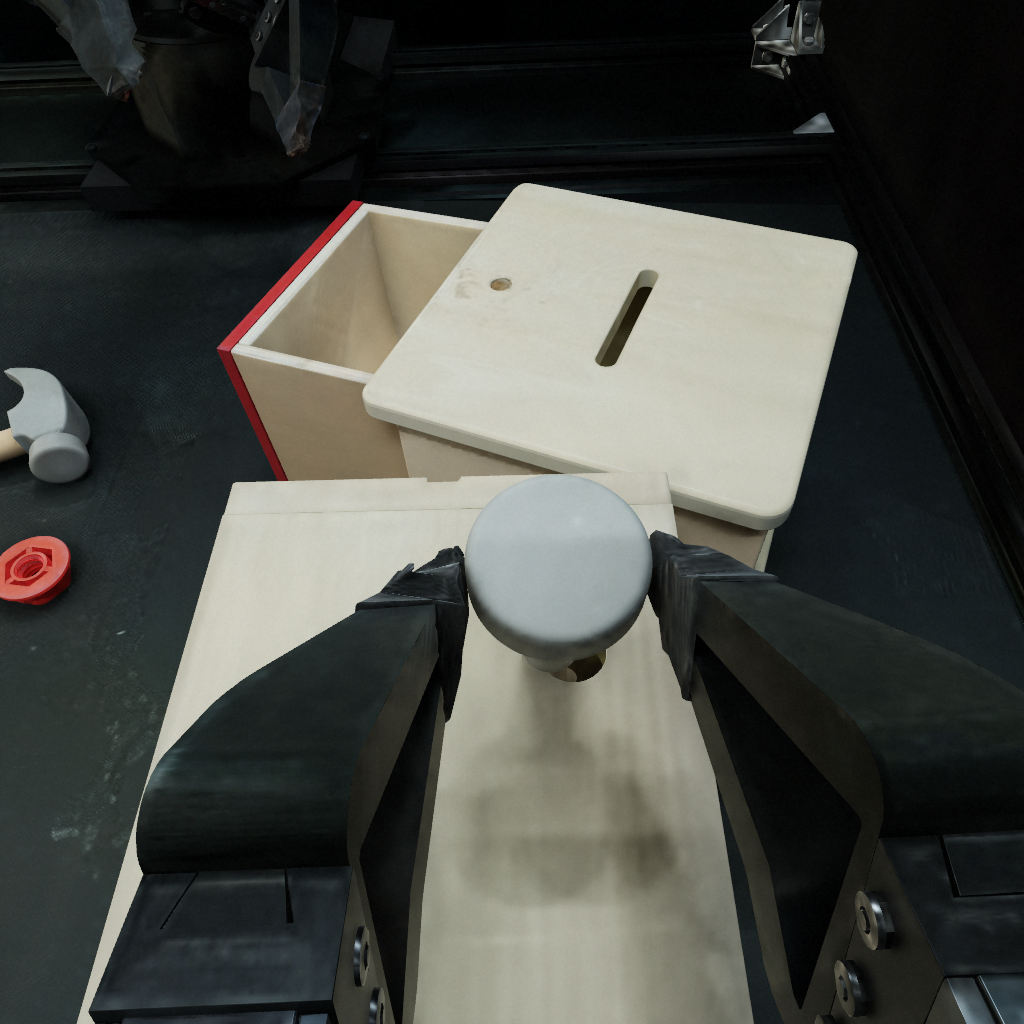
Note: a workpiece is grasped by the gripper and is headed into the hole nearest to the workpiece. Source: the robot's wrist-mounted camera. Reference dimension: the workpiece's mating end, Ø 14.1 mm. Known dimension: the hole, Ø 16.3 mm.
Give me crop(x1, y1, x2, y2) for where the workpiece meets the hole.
crop(430, 510, 670, 750)
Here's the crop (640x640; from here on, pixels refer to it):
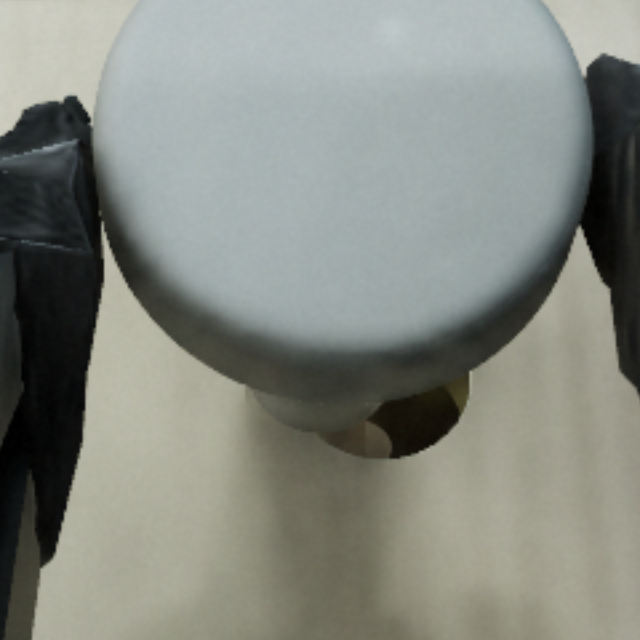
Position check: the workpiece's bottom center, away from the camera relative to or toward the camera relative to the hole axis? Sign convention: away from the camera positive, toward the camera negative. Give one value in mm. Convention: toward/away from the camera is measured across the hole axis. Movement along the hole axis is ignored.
0
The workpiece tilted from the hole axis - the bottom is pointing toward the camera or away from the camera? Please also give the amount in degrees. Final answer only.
11° away
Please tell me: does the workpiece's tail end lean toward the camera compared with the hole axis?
Yes
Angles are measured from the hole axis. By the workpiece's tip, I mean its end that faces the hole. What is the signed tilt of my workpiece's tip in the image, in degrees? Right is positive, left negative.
-2°
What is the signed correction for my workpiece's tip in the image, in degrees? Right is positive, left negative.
2°
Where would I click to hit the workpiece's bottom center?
(319, 359)
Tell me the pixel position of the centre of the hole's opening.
(379, 375)
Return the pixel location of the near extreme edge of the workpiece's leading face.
(317, 434)
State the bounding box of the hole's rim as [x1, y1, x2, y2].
[289, 296, 469, 458]
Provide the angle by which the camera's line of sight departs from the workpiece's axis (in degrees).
17
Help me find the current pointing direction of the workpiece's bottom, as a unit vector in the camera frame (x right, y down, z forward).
[0.01, 0.44, 0.90]
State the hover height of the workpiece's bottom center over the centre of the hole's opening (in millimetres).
2
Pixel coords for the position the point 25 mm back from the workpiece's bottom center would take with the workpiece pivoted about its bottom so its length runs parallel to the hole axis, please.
(318, 212)
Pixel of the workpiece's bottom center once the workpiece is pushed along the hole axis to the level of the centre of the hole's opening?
(319, 371)
